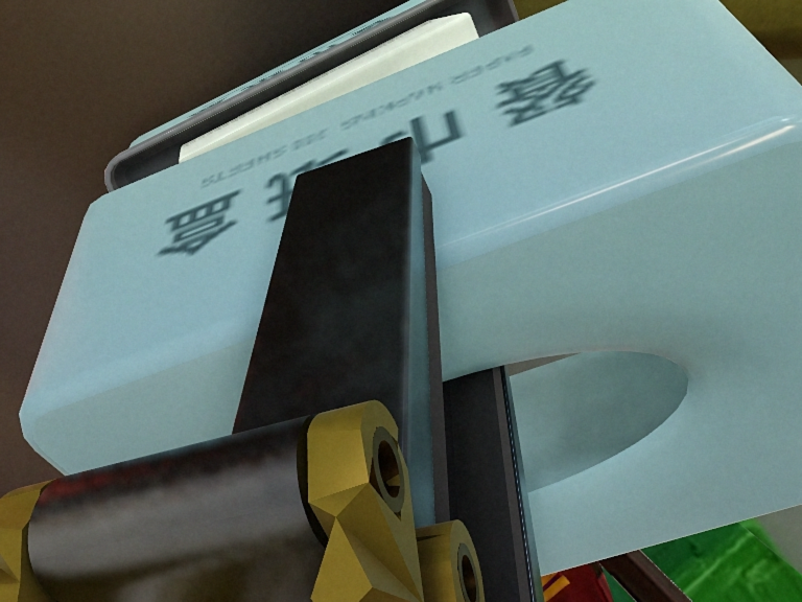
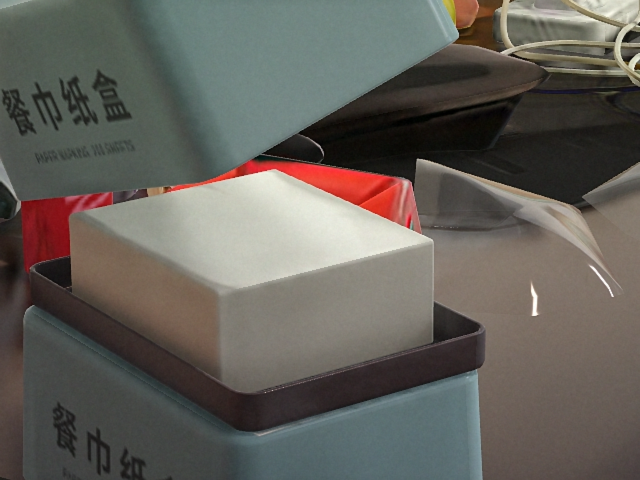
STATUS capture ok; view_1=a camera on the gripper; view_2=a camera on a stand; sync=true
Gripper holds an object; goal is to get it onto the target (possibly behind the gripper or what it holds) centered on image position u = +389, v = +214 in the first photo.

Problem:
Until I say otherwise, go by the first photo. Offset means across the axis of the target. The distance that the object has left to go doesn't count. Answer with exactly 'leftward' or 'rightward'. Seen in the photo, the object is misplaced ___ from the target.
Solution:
rightward
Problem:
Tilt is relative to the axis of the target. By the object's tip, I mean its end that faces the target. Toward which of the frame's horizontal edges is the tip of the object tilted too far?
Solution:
Toward the top edge
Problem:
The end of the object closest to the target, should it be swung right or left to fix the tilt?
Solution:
It should be swung left.
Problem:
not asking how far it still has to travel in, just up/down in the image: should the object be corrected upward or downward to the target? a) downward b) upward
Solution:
b
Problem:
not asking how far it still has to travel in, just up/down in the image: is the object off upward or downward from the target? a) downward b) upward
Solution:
a
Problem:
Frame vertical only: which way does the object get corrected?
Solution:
Toward the top
